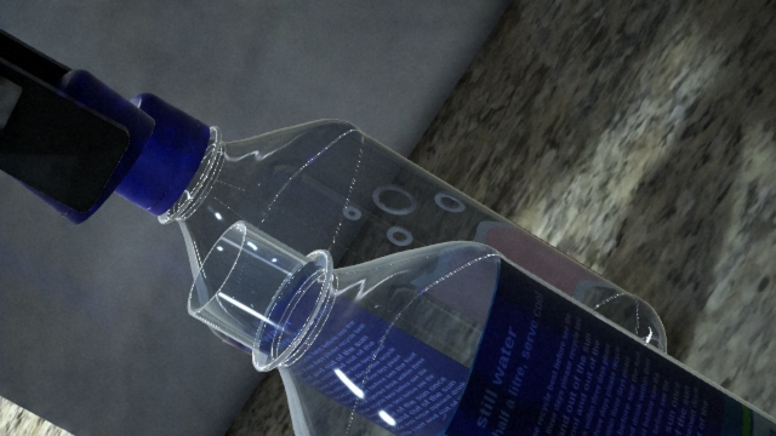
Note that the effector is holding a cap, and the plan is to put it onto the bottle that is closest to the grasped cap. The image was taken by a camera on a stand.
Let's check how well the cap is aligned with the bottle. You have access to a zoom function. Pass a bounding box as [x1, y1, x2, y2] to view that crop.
[0, 30, 350, 380]
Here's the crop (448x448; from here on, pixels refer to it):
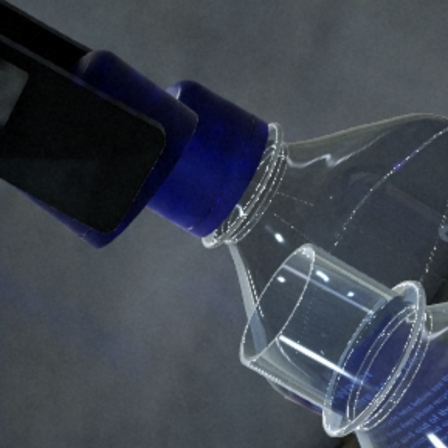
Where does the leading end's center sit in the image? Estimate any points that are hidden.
(146, 181)
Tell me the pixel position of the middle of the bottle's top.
(277, 303)
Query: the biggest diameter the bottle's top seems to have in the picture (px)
140
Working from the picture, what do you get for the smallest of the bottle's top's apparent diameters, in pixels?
39
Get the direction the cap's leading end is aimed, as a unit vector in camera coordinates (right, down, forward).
[0.77, 0.59, 0.26]
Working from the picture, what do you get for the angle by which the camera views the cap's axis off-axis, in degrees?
80
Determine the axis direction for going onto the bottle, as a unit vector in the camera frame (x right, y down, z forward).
[0.81, 0.48, 0.33]
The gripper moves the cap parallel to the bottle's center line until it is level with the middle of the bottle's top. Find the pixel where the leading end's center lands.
(287, 262)
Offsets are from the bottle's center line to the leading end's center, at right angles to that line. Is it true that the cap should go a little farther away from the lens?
No
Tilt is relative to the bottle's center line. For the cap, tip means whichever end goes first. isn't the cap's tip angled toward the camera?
yes
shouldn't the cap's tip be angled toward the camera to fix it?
no
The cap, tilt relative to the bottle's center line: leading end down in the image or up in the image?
Down
